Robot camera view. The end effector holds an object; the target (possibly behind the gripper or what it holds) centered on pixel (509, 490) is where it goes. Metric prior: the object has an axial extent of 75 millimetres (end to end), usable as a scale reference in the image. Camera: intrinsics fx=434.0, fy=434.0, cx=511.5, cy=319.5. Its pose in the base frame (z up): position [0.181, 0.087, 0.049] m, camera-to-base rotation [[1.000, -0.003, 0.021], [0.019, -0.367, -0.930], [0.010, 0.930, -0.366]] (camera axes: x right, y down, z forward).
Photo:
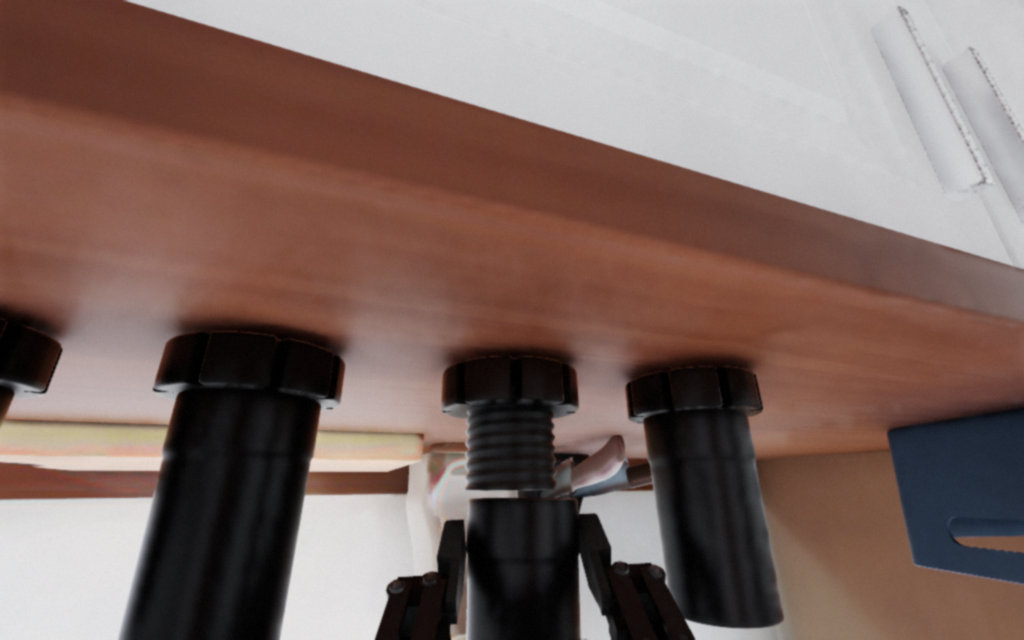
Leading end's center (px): [522, 498]
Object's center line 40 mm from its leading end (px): [523, 617]
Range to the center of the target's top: 17.9 cm
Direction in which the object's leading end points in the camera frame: [0.00, -0.93, 0.37]
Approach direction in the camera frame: [-0.01, -0.93, 0.37]
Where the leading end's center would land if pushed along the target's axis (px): [522, 490]
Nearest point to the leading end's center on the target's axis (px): [509, 498]

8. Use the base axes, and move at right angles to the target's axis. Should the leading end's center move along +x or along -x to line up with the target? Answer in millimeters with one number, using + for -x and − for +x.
+5.3

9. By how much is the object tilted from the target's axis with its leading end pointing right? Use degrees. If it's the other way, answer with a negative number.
+1

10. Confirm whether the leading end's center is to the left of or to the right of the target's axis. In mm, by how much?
Right, 5.0 mm

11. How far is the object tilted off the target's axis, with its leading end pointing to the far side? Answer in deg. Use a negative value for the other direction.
0

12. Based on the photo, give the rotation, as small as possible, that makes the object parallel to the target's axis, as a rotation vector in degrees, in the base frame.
[0, 1, 0]

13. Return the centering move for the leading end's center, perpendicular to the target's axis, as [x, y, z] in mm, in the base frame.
[-5.3, 7.7, 0.0]

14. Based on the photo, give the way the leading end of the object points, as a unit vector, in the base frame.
[0.01, 0.00, -1.00]
